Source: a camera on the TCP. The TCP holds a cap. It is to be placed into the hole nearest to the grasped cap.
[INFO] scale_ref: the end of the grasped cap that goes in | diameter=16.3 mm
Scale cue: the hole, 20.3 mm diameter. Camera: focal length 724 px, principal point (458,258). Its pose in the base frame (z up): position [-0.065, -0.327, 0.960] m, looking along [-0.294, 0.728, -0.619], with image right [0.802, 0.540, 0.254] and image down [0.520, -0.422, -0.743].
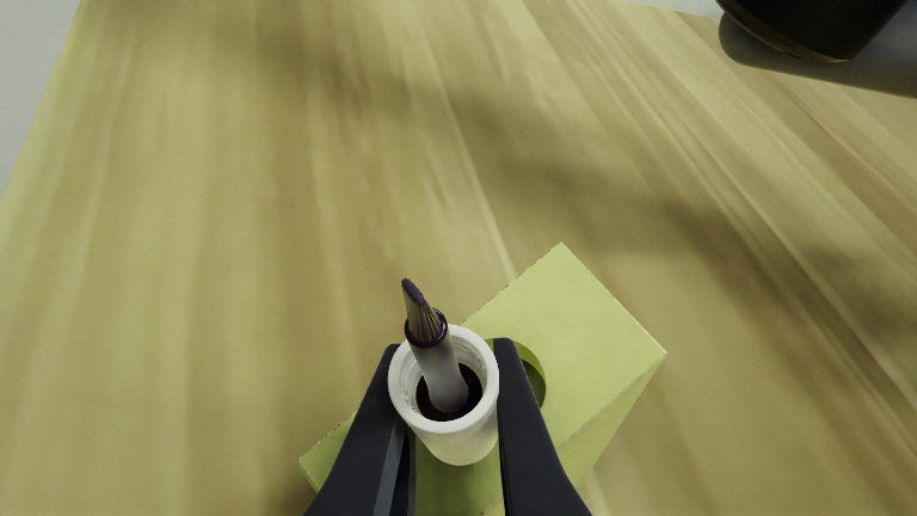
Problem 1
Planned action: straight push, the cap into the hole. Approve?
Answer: No. Swing the cap's back end 4° to the left and 4° toward the bottom of the picture, pivoting on its leading end. Shift the cap 7 mm to the right and 8 mm toward the top of the picture. Then slide it straight in.

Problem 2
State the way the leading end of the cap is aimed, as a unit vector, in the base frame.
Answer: [-0.01, 0.54, -0.84]

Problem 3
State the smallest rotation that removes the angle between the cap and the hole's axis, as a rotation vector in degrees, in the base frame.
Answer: [6, 0, 0]

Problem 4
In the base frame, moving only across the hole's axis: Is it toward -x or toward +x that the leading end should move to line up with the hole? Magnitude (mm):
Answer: +x, 1 mm

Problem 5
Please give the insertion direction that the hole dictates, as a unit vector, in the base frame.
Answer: [0.00, 0.62, -0.78]
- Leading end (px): (460,425)
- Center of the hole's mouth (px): (497,385)
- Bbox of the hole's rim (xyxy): [449, 338, 545, 435]
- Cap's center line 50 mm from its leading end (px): (436,360)
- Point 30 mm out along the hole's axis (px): (481,358)

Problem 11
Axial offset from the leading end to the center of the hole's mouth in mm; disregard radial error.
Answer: Unclear when looking along the axis: roughly 0 to 13 mm. A look from the side would help.
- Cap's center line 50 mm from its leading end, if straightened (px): (412,388)
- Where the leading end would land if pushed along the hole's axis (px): (462,427)
